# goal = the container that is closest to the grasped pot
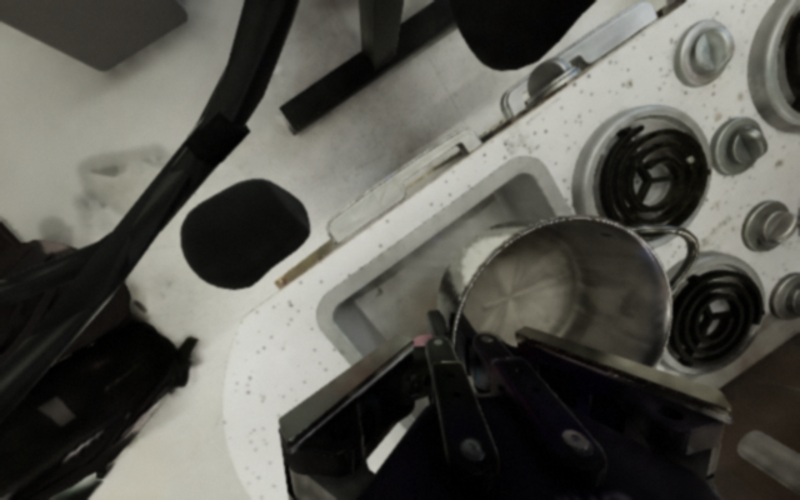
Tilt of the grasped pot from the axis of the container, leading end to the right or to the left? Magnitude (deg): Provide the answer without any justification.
0°
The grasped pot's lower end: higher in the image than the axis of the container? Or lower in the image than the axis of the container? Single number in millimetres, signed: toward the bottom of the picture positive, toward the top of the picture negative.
-25.9
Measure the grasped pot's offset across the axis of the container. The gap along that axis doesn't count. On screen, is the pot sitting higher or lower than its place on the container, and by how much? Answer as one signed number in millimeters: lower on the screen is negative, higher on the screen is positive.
+25.9 mm
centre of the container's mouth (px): (472, 306)
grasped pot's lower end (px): (508, 296)
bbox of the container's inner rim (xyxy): [325, 166, 604, 430]
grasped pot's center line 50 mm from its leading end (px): (552, 325)
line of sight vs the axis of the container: 30°
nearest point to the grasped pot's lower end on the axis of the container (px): (495, 328)
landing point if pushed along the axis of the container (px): (482, 280)
